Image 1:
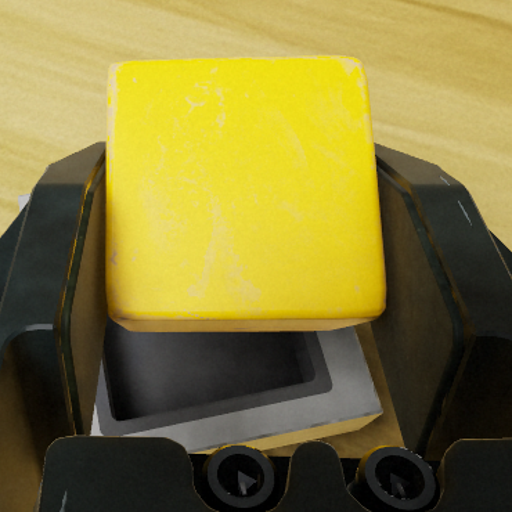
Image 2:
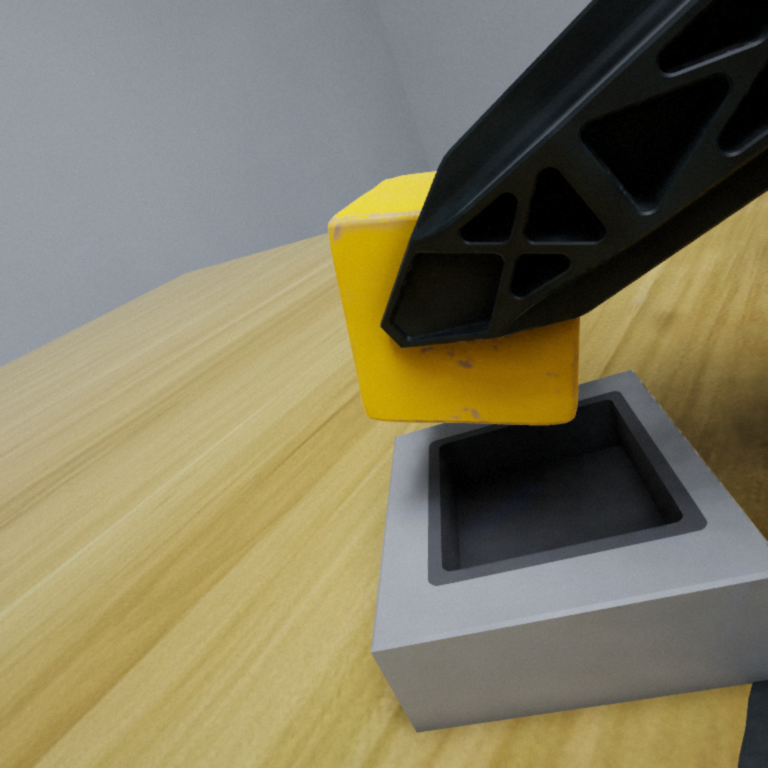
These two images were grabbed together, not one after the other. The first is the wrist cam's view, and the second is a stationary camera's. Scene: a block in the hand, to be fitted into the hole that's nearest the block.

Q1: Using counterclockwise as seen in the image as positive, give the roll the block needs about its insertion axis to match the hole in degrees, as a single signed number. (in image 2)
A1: 11
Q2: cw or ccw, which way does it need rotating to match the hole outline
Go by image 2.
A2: ccw
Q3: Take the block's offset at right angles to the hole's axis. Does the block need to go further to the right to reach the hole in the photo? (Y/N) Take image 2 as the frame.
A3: Y
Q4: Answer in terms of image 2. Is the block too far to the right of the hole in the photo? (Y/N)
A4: N
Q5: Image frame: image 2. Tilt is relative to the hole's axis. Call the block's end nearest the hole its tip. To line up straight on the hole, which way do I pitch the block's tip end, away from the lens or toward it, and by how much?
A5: Toward the lens, 3°
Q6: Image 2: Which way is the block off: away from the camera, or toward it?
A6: away
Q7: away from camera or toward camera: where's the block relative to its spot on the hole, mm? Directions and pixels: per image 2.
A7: away from camera, 8.2 mm
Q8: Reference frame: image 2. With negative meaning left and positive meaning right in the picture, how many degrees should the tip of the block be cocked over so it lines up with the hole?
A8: 13°
